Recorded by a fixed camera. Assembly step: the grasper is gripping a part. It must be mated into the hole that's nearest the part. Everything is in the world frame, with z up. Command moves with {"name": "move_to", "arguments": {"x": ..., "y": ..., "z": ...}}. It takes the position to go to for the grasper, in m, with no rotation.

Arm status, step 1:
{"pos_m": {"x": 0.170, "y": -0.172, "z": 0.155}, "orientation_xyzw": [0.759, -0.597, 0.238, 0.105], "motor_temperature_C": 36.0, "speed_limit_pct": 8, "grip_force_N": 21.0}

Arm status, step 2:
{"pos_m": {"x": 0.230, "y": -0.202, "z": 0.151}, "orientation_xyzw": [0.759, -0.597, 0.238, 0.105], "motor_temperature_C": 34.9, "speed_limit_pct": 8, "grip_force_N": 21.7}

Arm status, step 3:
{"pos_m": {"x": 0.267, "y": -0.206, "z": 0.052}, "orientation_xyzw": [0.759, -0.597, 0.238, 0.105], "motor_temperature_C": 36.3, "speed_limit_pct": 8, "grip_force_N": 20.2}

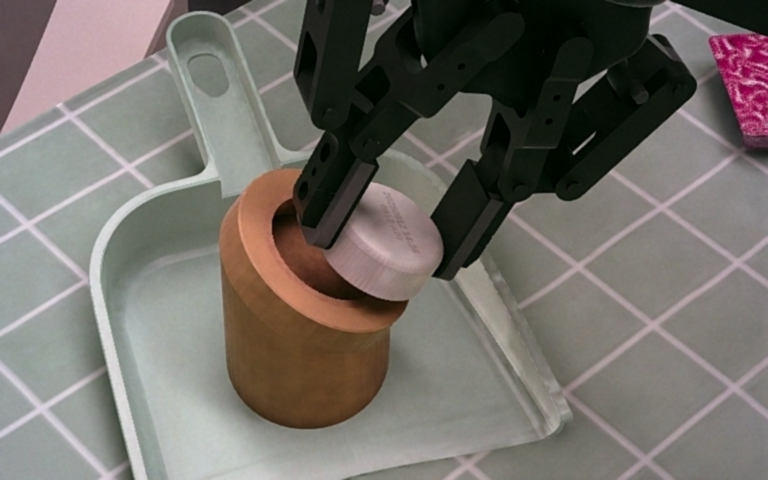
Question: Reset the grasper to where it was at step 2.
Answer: {"name": "move_to", "arguments": {"x": 0.230, "y": -0.202, "z": 0.151}}
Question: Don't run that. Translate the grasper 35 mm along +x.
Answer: {"name": "move_to", "arguments": {"x": 0.302, "y": -0.206, "z": 0.052}}
